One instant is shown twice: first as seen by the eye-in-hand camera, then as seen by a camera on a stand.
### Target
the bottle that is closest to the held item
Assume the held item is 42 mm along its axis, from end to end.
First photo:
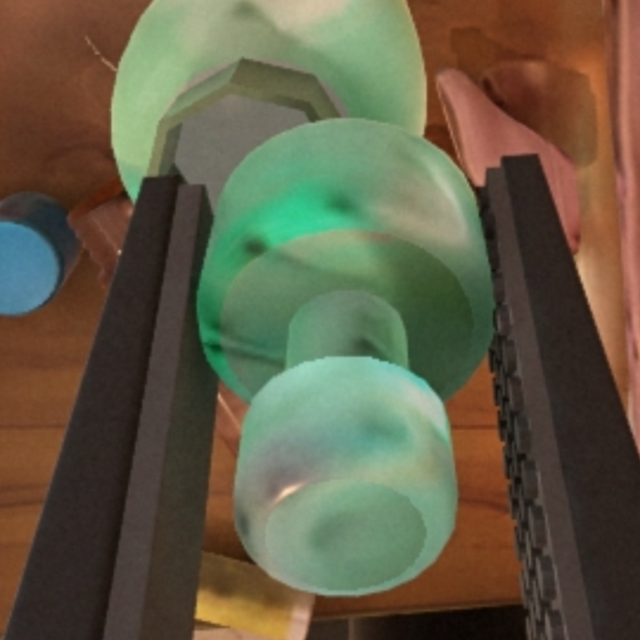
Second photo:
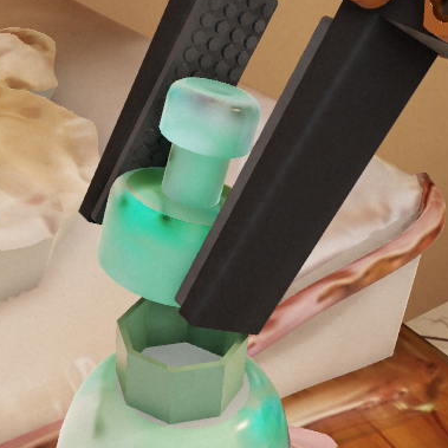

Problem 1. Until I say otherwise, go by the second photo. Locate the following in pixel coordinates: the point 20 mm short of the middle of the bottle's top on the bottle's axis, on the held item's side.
[187, 249]
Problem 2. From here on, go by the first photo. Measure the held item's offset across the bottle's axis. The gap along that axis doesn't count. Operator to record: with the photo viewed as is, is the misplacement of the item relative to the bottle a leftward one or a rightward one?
Rightward
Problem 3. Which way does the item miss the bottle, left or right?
right
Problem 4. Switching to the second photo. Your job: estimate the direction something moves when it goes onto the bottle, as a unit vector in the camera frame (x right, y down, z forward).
[-0.06, 0.86, 0.51]
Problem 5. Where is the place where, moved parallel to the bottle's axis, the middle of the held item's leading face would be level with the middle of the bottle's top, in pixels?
[168, 289]
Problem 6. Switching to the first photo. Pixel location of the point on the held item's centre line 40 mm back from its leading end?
[345, 514]
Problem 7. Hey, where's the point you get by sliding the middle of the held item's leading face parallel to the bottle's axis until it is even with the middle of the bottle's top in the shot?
[348, 213]
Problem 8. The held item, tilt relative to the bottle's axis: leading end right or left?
Left
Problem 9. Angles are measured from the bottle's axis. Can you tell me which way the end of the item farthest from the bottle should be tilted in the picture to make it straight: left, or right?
Left
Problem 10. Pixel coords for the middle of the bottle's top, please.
[246, 184]
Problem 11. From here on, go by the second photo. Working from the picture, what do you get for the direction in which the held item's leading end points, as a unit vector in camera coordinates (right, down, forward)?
[-0.25, 0.89, 0.39]
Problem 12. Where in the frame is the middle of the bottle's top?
[182, 328]
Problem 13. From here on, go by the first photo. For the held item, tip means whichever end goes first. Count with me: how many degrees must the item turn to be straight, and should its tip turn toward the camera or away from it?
13 degrees, away from the camera.
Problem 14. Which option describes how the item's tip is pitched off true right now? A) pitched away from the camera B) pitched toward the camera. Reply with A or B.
B
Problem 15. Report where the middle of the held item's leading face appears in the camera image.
[347, 231]
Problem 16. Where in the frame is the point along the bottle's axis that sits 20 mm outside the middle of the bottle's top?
[224, 250]
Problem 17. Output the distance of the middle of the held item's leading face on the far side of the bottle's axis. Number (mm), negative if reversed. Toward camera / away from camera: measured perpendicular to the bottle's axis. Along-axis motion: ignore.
1.7
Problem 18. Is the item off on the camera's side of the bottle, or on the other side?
the other side
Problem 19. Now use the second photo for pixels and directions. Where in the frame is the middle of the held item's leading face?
[169, 268]
